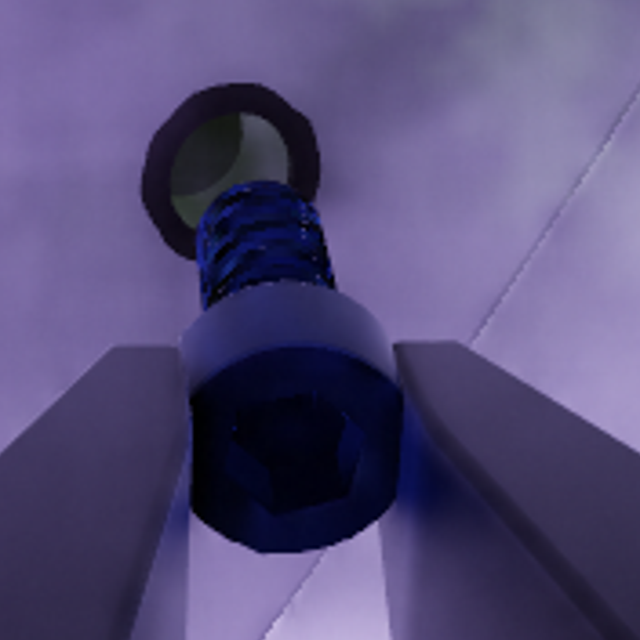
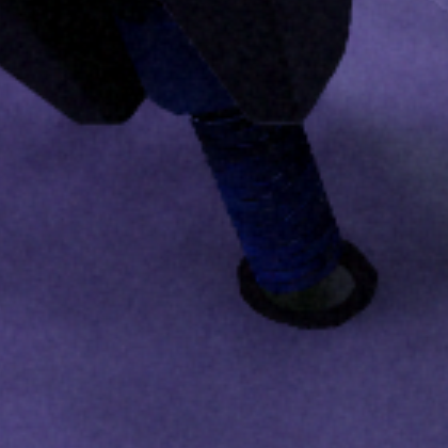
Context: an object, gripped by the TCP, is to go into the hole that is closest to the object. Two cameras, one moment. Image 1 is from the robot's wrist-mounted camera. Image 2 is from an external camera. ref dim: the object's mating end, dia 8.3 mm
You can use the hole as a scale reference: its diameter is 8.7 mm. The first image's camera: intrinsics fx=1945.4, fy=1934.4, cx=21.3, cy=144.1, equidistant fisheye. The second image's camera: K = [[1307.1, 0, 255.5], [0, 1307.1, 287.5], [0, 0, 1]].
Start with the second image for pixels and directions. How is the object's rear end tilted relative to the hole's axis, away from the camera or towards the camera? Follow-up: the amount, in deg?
away, 1°
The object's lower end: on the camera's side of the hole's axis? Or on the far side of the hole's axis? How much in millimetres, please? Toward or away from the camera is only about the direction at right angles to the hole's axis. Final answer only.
camera's side, 2.6 mm
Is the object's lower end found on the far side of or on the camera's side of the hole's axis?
camera's side
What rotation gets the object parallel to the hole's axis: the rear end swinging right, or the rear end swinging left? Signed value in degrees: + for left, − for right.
-18
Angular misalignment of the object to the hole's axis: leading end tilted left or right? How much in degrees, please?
right, 18°
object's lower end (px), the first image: (258, 235)
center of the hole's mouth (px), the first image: (232, 176)
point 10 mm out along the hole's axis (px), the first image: (288, 222)
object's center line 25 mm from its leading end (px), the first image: (289, 424)
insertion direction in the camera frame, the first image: [-0.25, -0.27, 0.93]
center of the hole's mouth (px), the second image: (306, 278)
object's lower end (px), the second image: (298, 260)
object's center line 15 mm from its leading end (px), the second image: (246, 120)
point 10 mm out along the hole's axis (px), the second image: (310, 191)
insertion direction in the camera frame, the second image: [0.00, 0.74, 0.68]
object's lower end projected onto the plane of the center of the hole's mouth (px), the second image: (297, 297)
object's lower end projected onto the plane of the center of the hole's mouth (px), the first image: (235, 215)
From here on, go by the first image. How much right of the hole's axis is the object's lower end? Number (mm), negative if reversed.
0.3
